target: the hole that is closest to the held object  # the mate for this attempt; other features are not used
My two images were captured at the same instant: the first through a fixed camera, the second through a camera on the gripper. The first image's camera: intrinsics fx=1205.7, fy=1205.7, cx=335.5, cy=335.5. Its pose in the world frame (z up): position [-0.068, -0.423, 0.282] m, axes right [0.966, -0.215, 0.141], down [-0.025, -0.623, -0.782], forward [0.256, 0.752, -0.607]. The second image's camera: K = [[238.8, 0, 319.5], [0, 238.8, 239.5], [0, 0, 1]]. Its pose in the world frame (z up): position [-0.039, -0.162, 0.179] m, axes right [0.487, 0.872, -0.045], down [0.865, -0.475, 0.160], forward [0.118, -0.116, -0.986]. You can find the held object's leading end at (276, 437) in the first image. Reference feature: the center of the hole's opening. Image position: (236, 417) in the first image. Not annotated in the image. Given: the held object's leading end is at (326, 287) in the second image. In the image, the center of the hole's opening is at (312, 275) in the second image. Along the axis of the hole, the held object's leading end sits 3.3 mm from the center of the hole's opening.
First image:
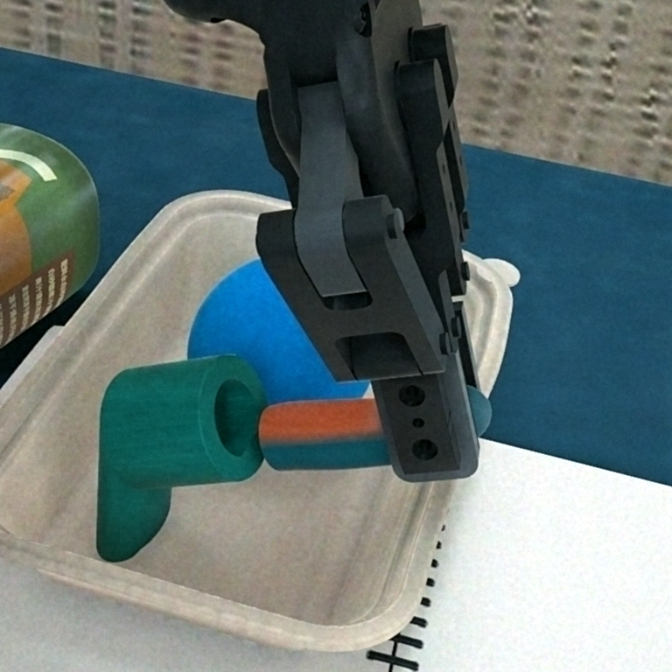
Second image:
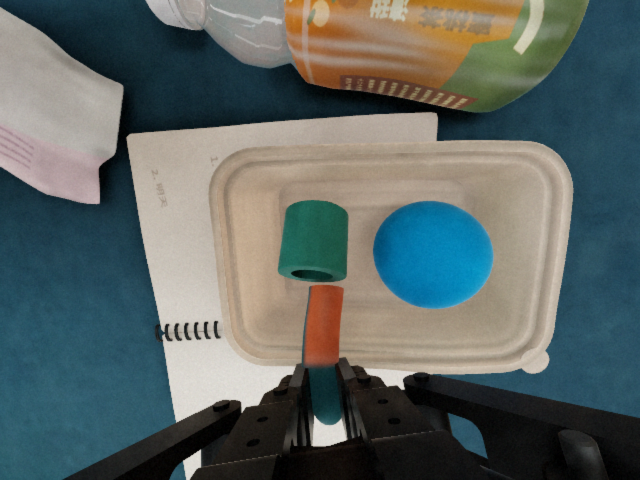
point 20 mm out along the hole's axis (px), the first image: (300, 409)
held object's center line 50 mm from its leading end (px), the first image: (443, 422)
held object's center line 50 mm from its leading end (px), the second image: (321, 394)
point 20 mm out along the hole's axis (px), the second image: (308, 317)
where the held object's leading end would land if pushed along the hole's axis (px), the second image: (326, 281)
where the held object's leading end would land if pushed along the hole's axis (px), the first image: (265, 438)
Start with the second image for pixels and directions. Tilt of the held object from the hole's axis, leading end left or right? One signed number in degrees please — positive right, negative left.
-1
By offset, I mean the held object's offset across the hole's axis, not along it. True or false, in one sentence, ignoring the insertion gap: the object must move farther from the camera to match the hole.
False, it must not move farther from the camera.
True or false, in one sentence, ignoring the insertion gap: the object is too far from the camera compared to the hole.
True, it is too far from the camera.
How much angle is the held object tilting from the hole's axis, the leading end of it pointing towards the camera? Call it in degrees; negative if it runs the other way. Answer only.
1
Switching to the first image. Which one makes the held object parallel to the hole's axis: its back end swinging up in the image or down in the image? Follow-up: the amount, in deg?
up, 1°
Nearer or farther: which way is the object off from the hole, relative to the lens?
Farther
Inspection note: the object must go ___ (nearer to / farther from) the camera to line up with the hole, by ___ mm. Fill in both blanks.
Nearer to, 14 mm
